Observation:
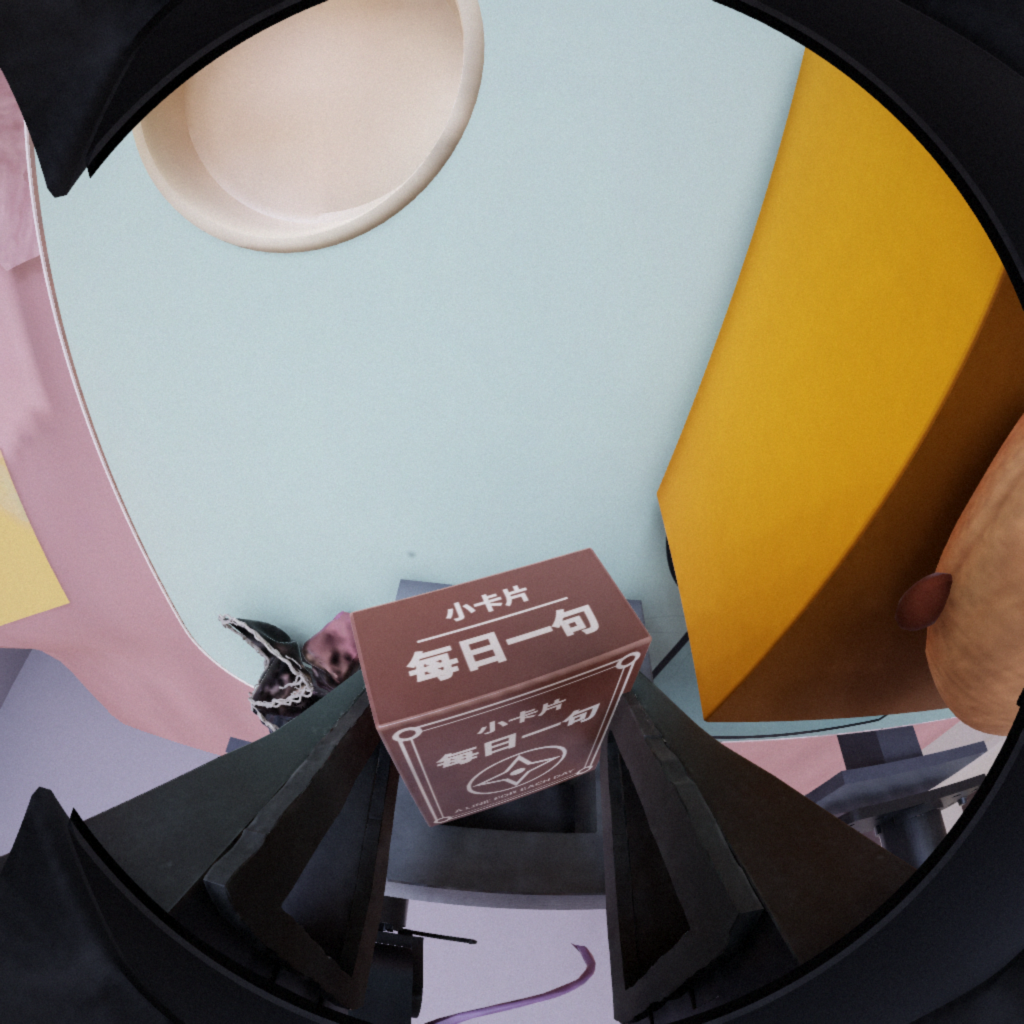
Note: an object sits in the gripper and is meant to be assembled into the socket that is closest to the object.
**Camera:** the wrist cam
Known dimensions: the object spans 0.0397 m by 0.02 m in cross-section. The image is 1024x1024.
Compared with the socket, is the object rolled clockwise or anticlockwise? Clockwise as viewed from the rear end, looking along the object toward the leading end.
anticlockwise

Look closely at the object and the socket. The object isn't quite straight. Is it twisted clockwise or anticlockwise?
anticlockwise

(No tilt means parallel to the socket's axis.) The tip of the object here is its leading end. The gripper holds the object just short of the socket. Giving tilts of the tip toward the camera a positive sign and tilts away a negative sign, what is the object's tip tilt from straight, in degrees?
-2°

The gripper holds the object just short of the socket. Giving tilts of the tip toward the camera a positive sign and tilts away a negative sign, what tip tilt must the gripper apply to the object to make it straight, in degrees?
+2°

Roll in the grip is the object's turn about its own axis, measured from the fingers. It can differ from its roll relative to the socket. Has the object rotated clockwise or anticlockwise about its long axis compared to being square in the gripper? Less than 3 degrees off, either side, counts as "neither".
anticlockwise

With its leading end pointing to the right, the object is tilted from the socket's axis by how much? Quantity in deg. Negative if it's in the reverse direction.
4

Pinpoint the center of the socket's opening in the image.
(514, 788)

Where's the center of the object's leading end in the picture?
(499, 762)

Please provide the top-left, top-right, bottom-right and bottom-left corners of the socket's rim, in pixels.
(436, 741), (594, 752), (597, 833), (425, 823)

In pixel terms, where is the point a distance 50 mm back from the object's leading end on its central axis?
(498, 646)

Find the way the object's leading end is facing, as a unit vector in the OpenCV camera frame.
[-0.02, 0.74, 0.67]

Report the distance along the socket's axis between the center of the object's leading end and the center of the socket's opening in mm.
19 mm

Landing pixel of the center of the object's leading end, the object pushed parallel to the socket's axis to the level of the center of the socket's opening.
(494, 787)

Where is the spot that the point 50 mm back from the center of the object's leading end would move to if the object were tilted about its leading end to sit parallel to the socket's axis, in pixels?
(522, 643)

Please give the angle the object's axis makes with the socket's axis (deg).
4 degrees
